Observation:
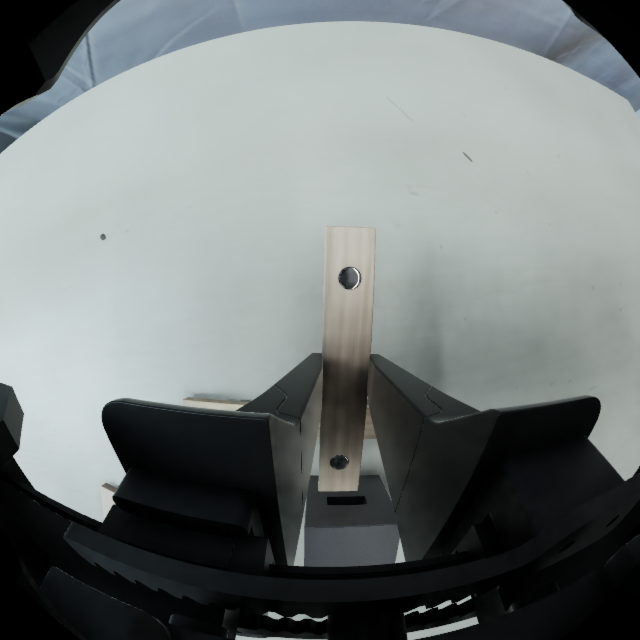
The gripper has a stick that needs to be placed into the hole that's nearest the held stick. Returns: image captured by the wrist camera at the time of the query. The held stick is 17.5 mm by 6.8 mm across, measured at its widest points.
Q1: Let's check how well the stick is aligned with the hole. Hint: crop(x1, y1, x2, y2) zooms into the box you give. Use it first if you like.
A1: crop(230, 380, 430, 580)
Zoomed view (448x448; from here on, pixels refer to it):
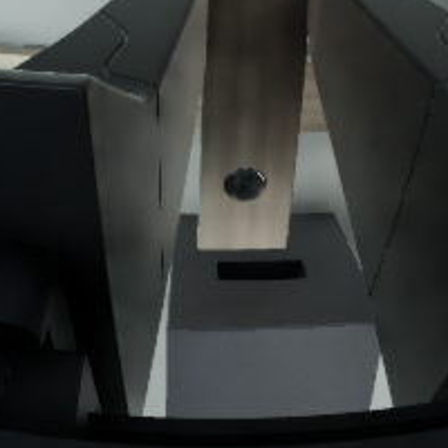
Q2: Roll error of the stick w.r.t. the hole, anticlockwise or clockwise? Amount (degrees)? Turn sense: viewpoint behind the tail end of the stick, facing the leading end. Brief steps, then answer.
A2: Across its leading end, its midline runs from [198, 239] to [284, 239]
Matched to the hole, that would run from [198, 239] to [284, 238]
So it's rolled about 0°
Answer: 0 degrees
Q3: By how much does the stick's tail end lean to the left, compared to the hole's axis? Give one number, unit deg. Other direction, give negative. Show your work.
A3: Leading end at [241, 239]
50 mm back along its center line: [255, 19]
If it were straight, that would be at [251, 1]
The difference has a component of 5.3 px to the right
At about 5.62 px/mm, that's 5.3 / 5.62 = 0.9 mm
Its tail end leans asin(0.9 / 50) = 1° that way, so its leading end points to the left
Answer: -1
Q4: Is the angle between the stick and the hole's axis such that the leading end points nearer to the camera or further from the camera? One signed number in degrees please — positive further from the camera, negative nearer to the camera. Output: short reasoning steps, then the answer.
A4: If it were straight, the stick would be seen about 61° from end-on
It's seen about 48° from end-on
Its tail end leans 61 - 48 = 13° nearer to the camera, so its leading end points further from the camera
Answer: 13
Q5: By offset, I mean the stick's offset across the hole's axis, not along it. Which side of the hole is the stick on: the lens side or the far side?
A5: the lens side
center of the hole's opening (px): [261, 270]
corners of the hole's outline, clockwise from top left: [216, 261], [302, 259], [307, 278], [218, 280]
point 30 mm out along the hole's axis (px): [268, 149]
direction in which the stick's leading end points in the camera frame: [-0.02, 0.99, 0.17]
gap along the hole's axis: 12.7 mm
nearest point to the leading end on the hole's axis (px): [264, 222]
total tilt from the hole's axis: 13 degrees
